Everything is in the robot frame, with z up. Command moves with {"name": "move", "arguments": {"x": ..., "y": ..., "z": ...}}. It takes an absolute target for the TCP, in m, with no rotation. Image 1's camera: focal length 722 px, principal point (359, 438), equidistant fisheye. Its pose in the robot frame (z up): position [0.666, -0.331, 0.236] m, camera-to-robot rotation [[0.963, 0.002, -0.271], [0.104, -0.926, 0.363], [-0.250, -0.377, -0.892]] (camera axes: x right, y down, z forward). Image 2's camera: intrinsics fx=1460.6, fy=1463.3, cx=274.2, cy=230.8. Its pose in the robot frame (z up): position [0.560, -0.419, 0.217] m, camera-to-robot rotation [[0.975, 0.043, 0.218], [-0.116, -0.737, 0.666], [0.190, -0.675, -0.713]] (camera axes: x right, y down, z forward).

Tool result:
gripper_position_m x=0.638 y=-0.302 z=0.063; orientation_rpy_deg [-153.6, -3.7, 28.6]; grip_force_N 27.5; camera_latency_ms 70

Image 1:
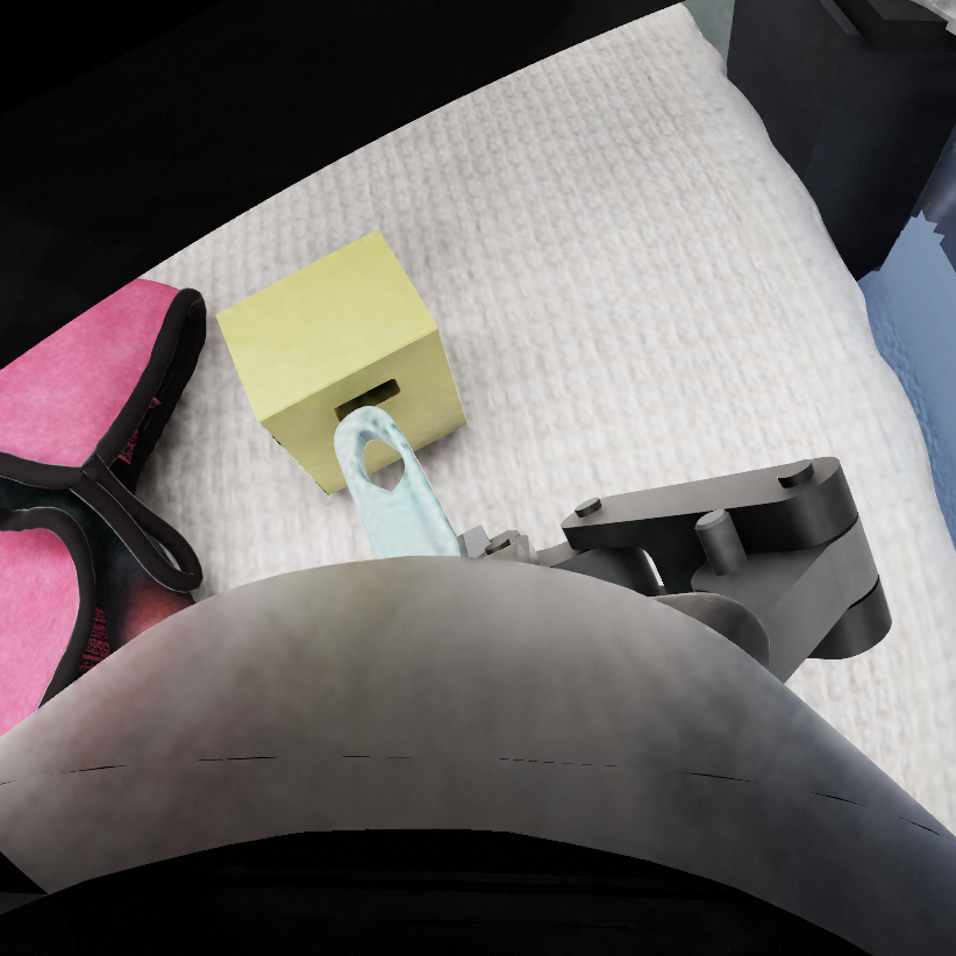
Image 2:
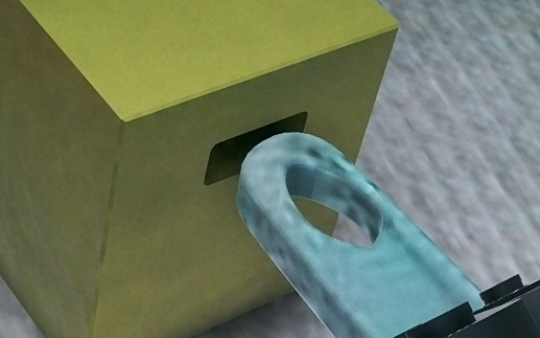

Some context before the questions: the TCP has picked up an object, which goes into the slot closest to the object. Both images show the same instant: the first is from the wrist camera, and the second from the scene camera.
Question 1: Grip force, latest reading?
27.5 N
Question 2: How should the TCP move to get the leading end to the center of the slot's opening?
{"name": "move", "arguments": {"x": 0.639, "y": -0.295, "z": 0.057}}
